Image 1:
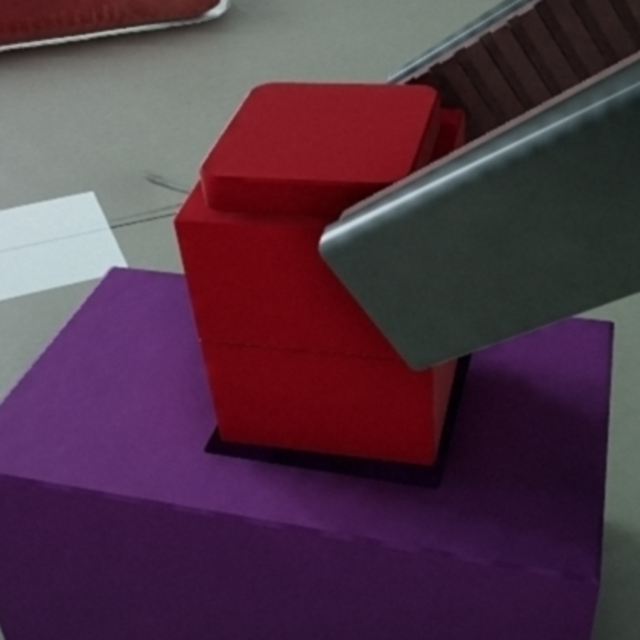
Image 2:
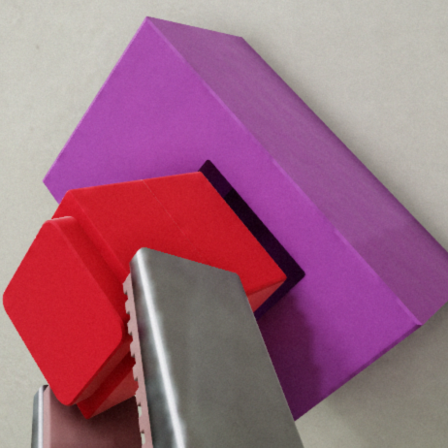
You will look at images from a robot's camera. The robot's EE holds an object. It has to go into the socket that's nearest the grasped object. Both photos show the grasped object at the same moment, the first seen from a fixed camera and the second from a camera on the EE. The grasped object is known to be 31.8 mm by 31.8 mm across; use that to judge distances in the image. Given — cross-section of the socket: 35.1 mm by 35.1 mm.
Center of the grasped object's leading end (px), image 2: [204, 266]
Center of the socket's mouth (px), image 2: [210, 262]
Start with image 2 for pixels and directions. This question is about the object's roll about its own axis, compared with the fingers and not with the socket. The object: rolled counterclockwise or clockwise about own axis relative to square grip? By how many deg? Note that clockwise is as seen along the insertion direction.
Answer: Clockwise, 1.3°
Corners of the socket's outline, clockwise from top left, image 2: [208, 158], [306, 274], [212, 362], [131, 252]
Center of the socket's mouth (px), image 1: [346, 394]
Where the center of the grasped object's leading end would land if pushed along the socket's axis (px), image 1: [348, 395]
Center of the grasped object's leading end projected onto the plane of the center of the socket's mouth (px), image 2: [211, 263]
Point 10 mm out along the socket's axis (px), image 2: [185, 270]
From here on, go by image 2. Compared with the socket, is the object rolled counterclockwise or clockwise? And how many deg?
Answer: Counterclockwise, 0.7°
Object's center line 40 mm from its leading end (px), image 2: [70, 310]
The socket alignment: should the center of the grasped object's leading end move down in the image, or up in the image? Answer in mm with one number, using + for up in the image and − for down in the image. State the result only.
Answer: 0.3
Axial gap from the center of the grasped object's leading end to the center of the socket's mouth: 2.9 mm
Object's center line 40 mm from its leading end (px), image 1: [325, 150]
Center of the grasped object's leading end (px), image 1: [348, 380]
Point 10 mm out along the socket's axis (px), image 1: [344, 343]
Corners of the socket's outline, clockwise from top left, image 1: [273, 319], [474, 344], [438, 489], [202, 452]
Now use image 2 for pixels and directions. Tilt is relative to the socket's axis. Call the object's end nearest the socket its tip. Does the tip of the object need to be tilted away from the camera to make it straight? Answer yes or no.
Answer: yes
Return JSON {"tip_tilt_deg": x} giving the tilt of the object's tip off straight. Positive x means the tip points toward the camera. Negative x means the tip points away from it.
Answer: {"tip_tilt_deg": 4.5}
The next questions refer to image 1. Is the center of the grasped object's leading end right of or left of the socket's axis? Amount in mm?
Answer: Right, 0.4 mm
